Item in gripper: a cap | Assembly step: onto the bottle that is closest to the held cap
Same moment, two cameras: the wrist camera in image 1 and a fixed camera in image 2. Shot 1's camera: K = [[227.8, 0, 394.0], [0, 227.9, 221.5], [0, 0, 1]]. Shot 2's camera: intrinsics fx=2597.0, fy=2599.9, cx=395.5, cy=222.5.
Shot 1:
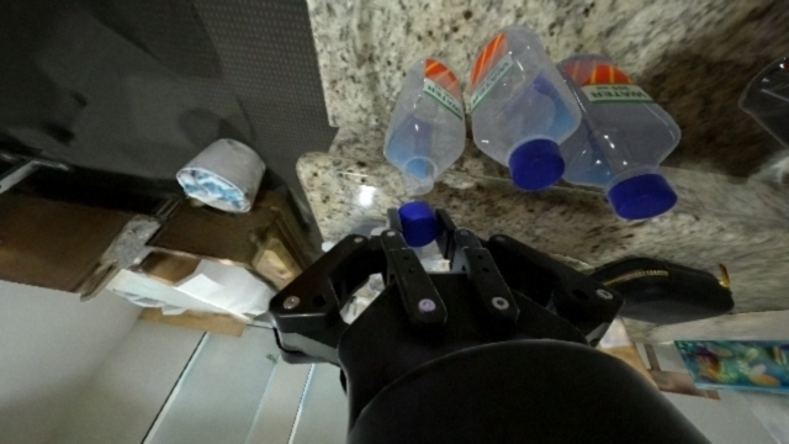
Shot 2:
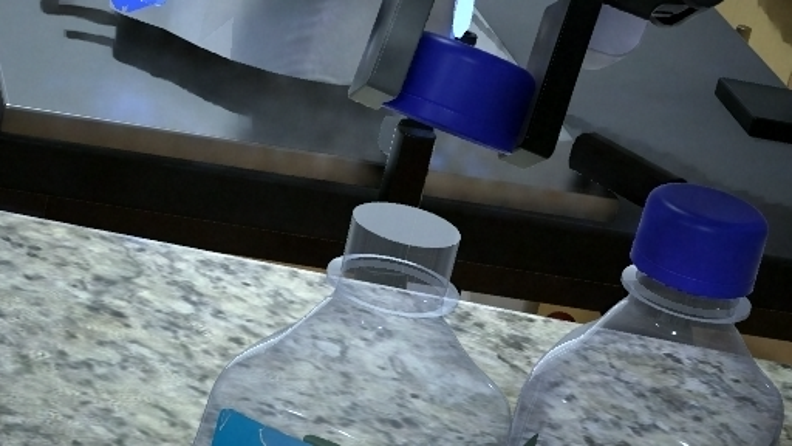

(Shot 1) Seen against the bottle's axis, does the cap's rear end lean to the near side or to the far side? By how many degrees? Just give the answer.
17 deg to the near side
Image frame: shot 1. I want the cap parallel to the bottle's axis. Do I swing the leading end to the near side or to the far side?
near side
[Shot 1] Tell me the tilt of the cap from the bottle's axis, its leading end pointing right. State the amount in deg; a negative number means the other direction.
-11
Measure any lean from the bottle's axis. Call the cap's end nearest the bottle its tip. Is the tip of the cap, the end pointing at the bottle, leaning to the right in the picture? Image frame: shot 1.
No
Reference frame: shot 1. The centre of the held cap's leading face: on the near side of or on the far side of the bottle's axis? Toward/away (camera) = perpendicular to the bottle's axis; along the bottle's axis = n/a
far side
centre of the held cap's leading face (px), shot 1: [414, 218]
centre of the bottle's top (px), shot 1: [417, 184]
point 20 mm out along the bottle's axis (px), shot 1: [415, 203]
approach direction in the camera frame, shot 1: [0.14, -0.81, 0.57]
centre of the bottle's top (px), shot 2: [406, 224]
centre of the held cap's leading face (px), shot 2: [444, 130]
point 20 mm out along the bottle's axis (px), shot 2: [427, 141]
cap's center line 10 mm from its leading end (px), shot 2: [461, 87]
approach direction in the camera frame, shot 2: [-0.23, 0.91, 0.34]
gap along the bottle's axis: 26 mm
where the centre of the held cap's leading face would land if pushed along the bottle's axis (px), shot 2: [416, 240]
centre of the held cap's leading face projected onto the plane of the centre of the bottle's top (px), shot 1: [417, 192]
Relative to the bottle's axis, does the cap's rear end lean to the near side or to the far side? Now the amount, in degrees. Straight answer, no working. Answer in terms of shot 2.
19 deg to the far side
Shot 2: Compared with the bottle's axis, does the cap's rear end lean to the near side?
no
